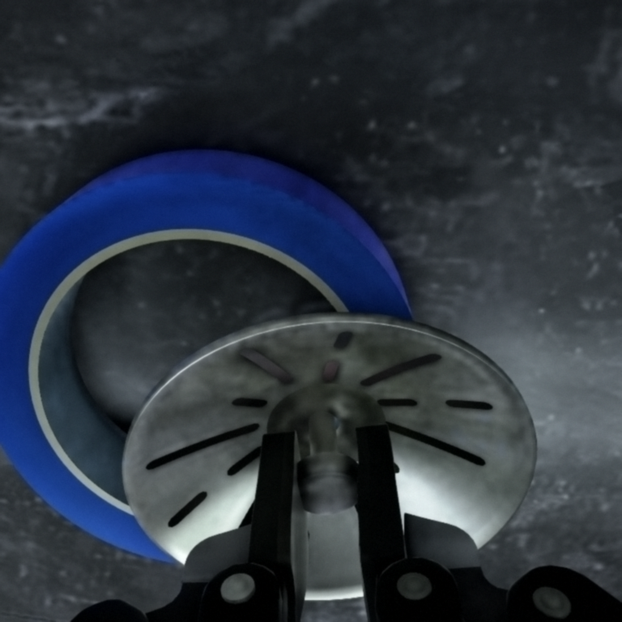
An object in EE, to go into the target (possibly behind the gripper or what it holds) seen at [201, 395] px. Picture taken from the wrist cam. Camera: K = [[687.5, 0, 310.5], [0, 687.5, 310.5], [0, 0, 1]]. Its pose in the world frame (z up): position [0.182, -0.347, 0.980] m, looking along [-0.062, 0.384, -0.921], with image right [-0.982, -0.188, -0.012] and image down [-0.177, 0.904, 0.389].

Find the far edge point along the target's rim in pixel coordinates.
(188, 524)
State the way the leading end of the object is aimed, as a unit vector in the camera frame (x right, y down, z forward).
[-0.04, -0.58, 0.81]
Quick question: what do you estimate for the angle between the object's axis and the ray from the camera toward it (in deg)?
45°
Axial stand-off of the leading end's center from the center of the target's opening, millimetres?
6.3 mm
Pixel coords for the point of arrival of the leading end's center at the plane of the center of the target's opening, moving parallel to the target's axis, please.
(326, 408)
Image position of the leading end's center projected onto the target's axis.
(197, 409)
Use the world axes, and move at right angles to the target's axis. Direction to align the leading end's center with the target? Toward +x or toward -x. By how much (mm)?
+x, 29.4 mm
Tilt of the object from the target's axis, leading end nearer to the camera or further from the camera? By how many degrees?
Nearer, 12°
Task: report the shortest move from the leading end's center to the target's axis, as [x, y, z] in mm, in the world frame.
[29.4, 2.1, 0.0]
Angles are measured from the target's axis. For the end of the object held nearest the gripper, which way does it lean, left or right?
right
